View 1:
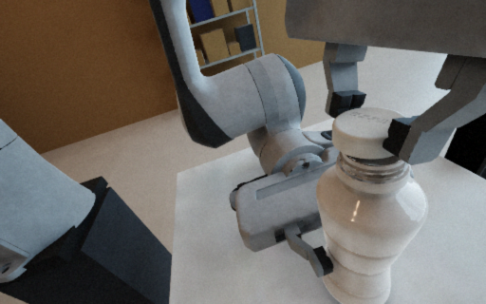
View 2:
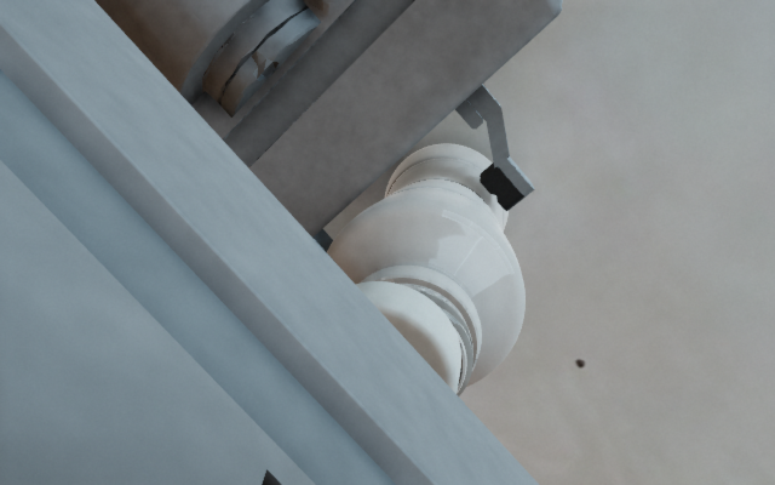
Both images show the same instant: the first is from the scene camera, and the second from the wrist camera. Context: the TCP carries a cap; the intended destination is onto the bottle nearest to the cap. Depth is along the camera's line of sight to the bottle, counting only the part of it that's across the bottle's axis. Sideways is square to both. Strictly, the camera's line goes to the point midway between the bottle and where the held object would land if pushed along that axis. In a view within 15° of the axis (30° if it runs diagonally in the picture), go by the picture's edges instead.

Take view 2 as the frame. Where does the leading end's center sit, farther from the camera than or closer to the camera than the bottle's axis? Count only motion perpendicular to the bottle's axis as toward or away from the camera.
closer
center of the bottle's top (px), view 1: (373, 148)
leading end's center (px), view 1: (366, 139)
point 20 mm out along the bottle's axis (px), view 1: (377, 118)
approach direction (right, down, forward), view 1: [0.24, 0.79, 0.57]
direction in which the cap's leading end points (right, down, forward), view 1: [0.25, 0.79, 0.56]
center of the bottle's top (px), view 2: (400, 362)
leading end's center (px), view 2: (383, 353)
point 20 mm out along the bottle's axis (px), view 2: (388, 407)
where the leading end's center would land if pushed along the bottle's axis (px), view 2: (385, 347)
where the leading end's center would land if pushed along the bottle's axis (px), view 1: (365, 143)
